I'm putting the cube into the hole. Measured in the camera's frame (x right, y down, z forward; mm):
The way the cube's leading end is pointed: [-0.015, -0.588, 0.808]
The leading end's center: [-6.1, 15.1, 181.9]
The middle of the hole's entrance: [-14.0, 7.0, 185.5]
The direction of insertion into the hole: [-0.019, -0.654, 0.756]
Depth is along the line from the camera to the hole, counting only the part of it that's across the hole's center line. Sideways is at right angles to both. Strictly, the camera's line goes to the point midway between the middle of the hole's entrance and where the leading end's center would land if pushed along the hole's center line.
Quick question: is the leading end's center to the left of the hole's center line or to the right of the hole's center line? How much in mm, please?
Right, 7.9 mm
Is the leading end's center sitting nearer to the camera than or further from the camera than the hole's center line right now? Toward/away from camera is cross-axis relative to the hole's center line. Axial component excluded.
Further
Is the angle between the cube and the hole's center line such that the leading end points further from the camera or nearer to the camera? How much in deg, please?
Further, 5°
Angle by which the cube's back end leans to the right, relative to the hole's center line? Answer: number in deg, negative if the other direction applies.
0
